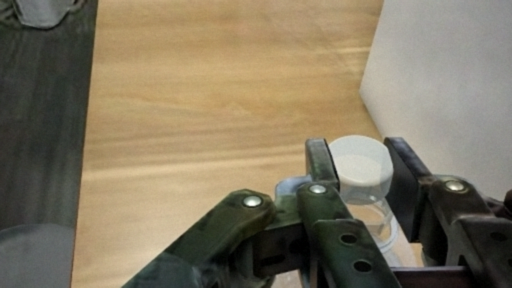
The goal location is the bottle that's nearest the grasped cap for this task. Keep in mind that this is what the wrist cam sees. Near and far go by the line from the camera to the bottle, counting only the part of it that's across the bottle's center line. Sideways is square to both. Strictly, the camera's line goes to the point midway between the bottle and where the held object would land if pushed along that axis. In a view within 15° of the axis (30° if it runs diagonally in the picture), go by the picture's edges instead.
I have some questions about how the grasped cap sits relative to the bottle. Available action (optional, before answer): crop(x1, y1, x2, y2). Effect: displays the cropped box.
crop(310, 120, 440, 250)
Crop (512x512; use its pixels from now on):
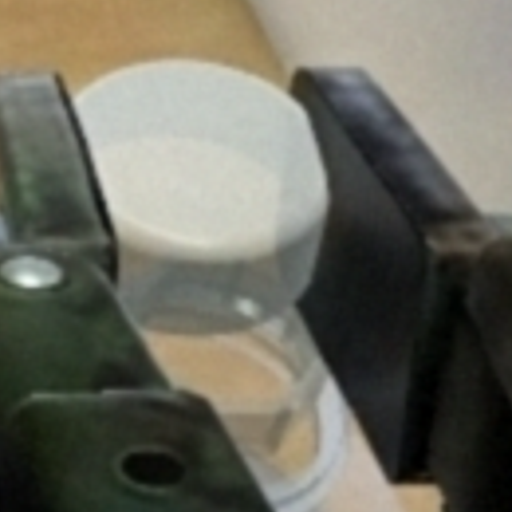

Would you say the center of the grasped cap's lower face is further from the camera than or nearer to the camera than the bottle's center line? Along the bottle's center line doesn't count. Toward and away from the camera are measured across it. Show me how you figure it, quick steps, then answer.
Lower end at (178, 231), bottle at (228, 327)
Gap along the axis ≈ 6.8 mm
Pushed straight on, it lands at (164, 275)
Its miss has a component of 26.2 px further from the camera
Scale that way ≈ 8.02 px/mm
Offset = 26.2 / 8.02 = 3.3 mm
=> Further

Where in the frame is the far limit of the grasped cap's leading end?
(213, 143)

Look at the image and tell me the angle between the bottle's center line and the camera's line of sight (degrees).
40 deg

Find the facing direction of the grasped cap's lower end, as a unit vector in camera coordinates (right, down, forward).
[0.04, 0.73, 0.68]

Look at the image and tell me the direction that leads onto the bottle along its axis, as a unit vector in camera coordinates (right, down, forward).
[-0.05, 0.69, 0.72]
